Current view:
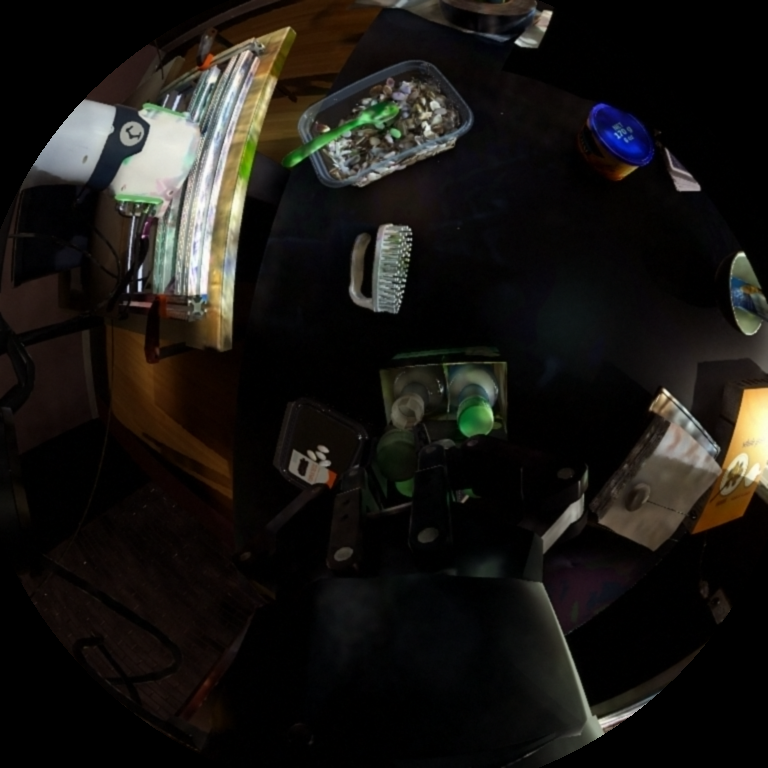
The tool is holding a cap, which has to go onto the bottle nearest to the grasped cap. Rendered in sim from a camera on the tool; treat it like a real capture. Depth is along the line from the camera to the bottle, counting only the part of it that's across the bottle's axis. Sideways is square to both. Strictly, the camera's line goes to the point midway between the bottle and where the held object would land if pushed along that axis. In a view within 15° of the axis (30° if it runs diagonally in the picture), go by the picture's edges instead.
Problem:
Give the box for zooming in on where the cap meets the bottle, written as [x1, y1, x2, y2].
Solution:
[340, 360, 460, 480]
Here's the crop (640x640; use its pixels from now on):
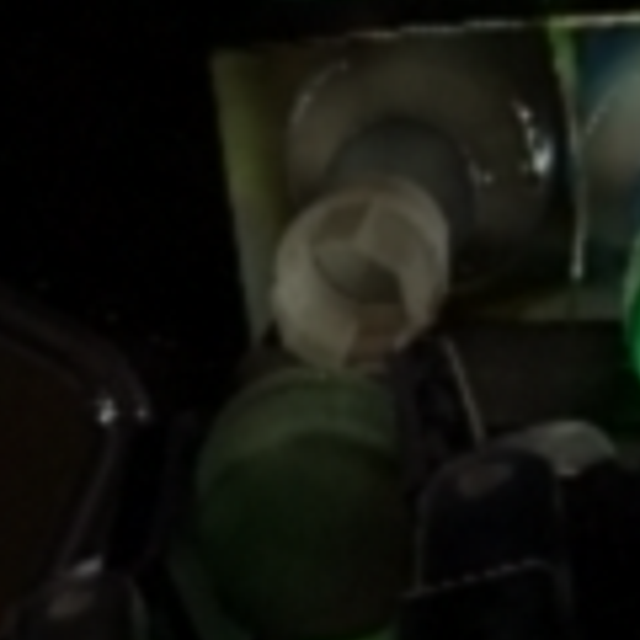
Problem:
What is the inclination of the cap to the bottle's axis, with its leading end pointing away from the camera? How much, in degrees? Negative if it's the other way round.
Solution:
10
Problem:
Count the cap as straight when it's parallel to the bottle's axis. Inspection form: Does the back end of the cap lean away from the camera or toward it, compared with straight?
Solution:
The back end leans 10° toward the camera.
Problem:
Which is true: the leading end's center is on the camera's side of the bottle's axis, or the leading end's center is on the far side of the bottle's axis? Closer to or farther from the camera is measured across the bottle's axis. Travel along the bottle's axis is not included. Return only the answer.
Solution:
Far side
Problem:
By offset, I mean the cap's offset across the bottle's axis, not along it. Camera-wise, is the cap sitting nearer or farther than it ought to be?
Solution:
farther
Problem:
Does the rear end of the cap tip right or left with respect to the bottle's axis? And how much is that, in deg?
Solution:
Right, 9°
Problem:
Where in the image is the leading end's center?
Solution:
(313, 469)
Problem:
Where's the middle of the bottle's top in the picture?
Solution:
(344, 309)
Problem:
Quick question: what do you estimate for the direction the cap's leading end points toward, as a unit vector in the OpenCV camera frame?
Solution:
[0.04, -0.20, 0.98]
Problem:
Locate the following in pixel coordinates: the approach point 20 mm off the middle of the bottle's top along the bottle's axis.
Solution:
(312, 374)
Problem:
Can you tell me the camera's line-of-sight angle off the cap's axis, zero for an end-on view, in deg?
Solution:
24°
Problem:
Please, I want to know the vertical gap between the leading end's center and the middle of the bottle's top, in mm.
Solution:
35.9 mm
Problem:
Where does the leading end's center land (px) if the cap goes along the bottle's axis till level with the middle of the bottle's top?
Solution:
(371, 337)
